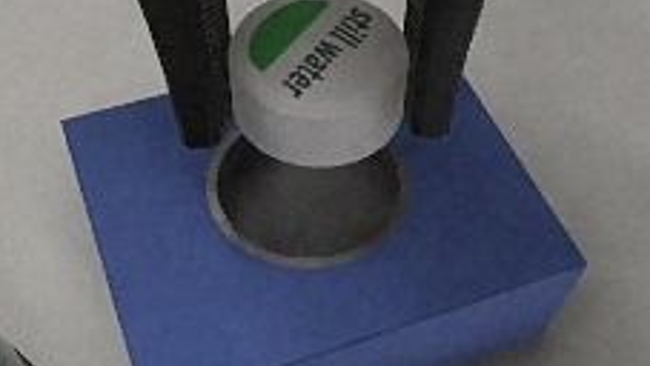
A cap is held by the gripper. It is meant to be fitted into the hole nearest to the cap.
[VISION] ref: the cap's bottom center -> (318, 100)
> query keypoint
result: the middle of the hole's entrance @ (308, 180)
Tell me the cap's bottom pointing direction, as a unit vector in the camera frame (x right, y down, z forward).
[-0.03, 0.47, 0.88]

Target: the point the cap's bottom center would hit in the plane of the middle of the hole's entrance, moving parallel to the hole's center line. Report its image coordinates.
(317, 160)

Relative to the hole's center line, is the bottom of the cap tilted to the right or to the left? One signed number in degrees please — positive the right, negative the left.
0

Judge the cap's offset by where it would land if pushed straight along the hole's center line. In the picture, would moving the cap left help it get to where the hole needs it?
Yes

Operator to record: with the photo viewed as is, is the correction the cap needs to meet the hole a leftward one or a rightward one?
Leftward

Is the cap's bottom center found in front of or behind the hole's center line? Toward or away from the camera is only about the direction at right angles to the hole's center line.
Behind

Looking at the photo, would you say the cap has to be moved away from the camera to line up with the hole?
No

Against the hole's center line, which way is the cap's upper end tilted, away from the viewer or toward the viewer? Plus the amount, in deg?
0 degrees
